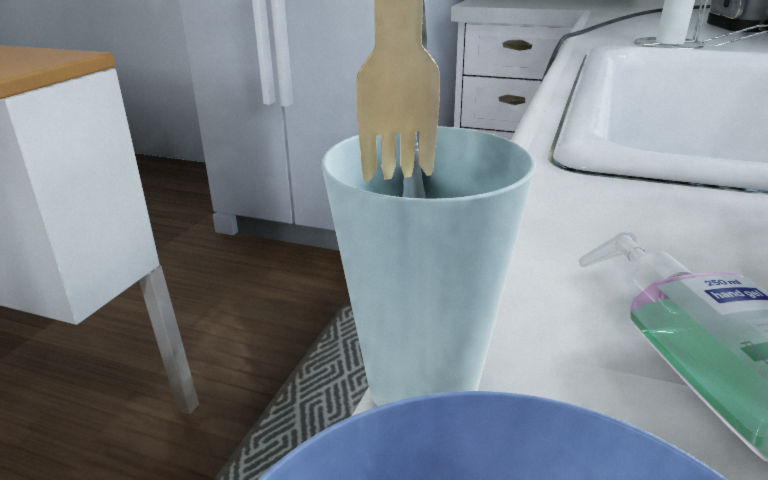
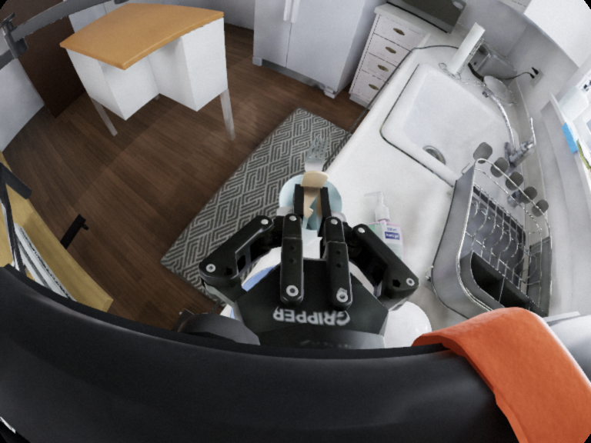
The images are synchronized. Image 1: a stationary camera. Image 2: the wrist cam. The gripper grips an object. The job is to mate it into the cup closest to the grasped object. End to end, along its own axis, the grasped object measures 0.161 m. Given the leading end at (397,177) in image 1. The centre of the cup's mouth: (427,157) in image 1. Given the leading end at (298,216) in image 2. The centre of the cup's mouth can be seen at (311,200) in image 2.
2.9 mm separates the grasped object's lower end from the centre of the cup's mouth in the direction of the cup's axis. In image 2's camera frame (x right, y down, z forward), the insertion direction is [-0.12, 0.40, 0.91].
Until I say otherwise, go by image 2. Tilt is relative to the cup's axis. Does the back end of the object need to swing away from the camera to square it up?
Yes

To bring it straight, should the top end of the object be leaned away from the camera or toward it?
Lean it 14 degrees away from the camera.

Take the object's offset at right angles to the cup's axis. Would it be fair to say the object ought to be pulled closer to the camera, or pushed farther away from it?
pushed

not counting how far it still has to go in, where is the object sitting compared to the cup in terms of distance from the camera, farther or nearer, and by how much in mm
nearer, 30.9 mm
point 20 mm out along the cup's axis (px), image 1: (428,110)
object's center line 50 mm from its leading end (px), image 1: (398,50)
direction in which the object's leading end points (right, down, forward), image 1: [0.01, 0.74, 0.67]
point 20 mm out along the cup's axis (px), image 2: (314,193)
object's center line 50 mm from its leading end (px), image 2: (301,208)
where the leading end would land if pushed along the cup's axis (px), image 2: (297,217)
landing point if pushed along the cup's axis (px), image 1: (397,184)
